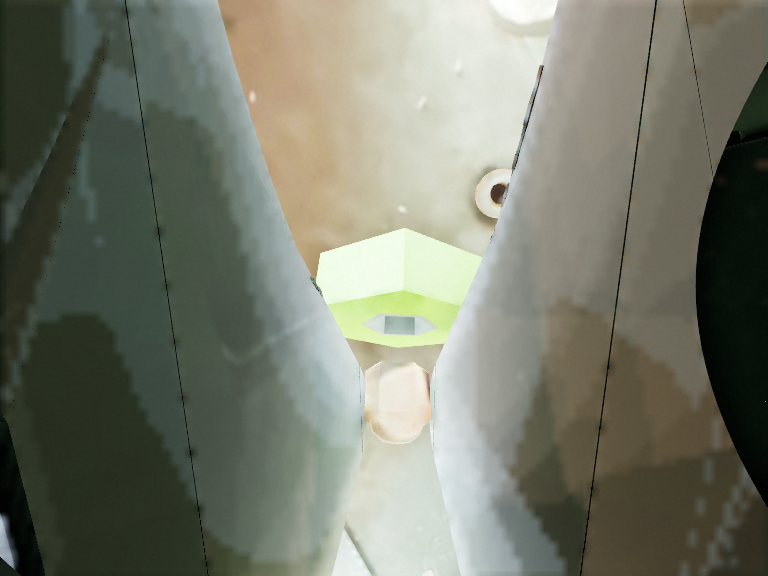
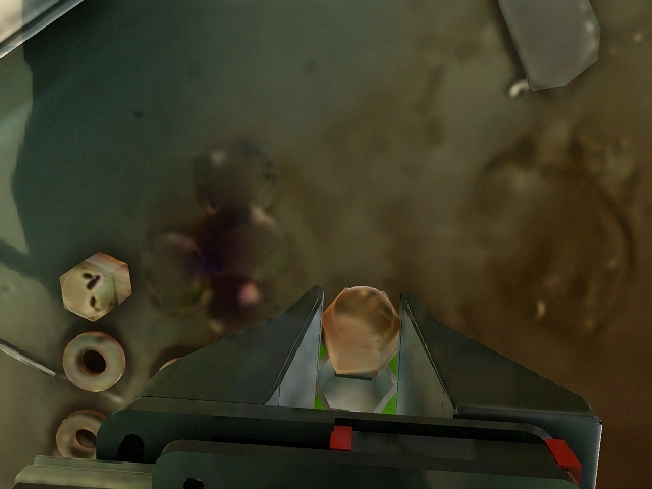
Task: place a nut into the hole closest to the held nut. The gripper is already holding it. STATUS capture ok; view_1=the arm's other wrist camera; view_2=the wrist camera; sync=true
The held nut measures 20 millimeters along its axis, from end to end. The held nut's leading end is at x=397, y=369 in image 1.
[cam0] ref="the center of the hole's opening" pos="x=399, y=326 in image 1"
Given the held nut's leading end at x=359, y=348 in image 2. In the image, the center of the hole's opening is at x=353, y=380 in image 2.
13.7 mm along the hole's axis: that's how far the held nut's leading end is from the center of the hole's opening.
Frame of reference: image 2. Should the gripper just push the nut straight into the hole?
No. Tilt the nut's rear end 8° away from the camera, pivoting on its leading end. Then push it straight in.
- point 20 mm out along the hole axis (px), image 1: x=397, y=390
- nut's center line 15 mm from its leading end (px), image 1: x=396, y=422
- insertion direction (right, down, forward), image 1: [0.05, -0.91, 0.41]
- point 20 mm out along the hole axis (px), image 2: x=360, y=331
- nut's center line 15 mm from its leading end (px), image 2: x=363, y=315
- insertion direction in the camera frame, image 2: [-0.05, 0.72, 0.69]
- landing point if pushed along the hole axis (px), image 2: x=355, y=380
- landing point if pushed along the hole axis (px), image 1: x=398, y=325
